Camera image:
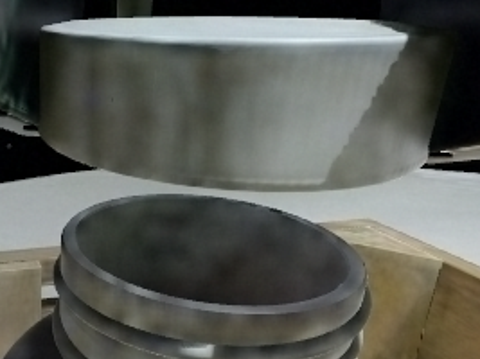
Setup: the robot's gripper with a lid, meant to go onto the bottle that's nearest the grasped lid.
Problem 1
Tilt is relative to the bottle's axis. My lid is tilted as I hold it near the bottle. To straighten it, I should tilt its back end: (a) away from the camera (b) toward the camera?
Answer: a

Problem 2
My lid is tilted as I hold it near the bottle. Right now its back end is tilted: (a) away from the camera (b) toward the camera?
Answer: b

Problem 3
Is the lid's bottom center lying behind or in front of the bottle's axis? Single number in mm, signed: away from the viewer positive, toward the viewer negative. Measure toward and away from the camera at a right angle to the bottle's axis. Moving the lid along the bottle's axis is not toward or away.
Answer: 0

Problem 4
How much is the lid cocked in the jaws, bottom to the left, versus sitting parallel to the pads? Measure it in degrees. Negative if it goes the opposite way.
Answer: +0.1
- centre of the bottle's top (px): (202, 237)
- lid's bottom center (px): (212, 129)
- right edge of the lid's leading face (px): (416, 143)
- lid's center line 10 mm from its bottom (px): (222, 38)
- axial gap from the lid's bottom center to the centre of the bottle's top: 13 mm
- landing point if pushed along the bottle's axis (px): (200, 237)
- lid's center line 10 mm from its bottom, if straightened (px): (222, 37)
